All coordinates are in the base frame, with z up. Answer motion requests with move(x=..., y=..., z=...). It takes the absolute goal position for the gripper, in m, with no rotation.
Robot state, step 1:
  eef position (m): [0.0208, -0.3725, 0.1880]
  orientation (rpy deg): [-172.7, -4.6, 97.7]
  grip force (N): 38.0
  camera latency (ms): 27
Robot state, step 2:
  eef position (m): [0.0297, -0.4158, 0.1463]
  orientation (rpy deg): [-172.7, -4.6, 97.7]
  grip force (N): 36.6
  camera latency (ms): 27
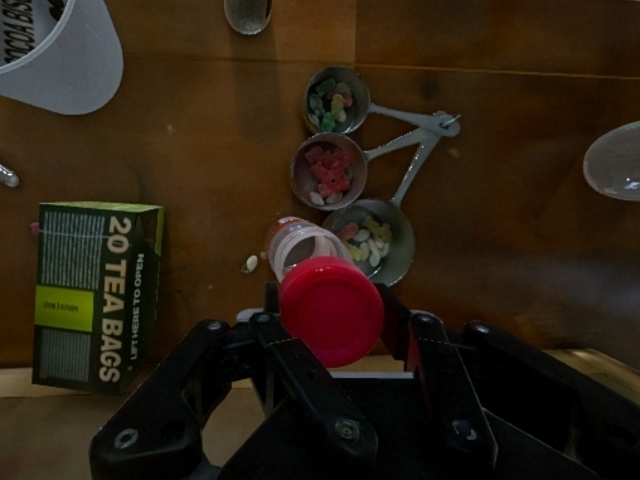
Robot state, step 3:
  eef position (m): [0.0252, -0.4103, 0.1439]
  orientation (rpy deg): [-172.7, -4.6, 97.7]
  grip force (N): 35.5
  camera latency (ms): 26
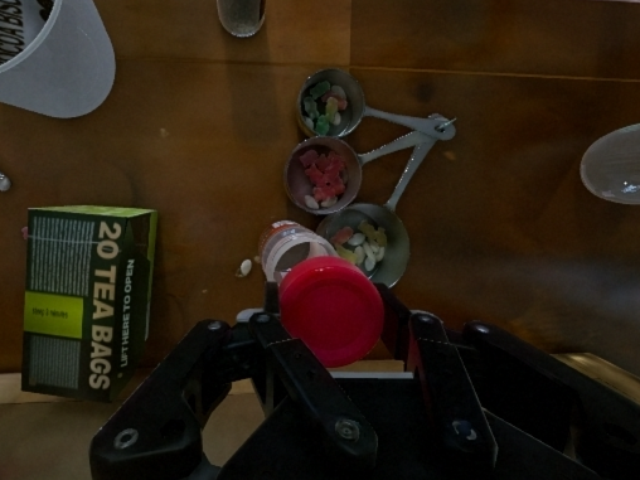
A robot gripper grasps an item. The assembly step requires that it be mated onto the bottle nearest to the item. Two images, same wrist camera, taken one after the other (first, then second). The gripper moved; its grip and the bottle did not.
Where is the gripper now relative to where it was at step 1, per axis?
[0.0044, -0.0378, -0.0441]
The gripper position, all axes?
[0.0252, -0.4103, 0.1439]
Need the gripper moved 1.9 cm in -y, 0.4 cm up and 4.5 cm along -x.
move(x=-0.0198, y=-0.4293, z=0.1479)
